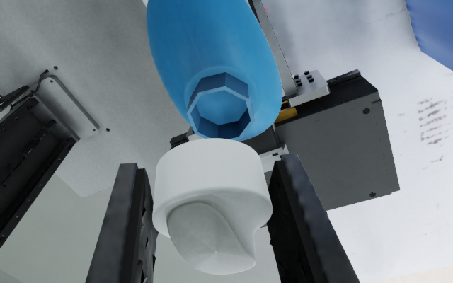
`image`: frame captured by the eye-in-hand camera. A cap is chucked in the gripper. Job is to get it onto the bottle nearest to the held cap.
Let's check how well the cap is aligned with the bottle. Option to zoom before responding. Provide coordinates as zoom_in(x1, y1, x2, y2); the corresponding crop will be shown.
zoom_in(90, 3, 370, 283)
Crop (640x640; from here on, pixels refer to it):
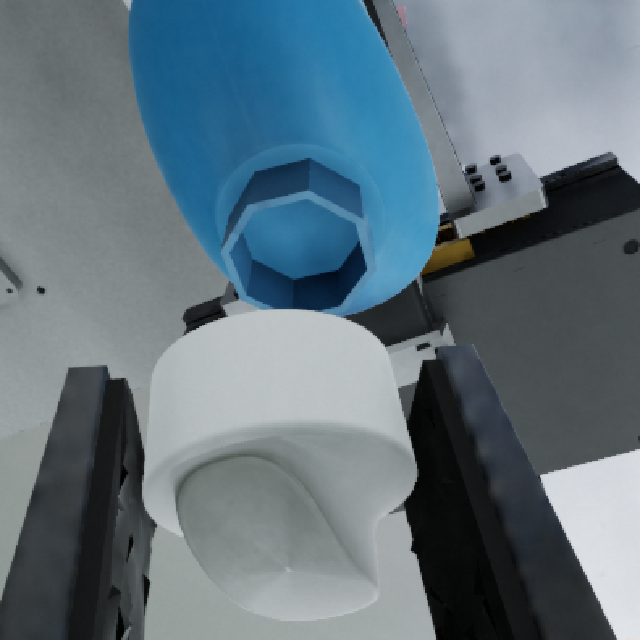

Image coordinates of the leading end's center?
(273, 384)

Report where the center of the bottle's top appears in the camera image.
(298, 261)

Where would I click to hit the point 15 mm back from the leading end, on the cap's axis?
(282, 490)

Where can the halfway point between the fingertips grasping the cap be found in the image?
(278, 430)

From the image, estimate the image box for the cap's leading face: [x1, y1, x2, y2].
[151, 309, 390, 441]

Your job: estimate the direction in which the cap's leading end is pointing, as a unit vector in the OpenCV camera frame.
[-0.11, -0.78, 0.62]

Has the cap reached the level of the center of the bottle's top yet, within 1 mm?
no

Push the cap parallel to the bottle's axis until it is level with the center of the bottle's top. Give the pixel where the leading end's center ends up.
(284, 258)

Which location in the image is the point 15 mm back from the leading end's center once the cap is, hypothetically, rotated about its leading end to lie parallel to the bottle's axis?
(265, 473)

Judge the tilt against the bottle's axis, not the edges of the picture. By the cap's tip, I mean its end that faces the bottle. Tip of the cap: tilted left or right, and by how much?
Left by 8°

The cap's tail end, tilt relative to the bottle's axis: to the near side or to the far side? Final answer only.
far side

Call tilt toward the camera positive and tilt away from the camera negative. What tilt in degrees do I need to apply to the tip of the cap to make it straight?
-15°

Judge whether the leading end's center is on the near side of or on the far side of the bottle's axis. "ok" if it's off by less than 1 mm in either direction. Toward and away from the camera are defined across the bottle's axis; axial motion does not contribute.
ok

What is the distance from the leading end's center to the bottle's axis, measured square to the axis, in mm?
2.5
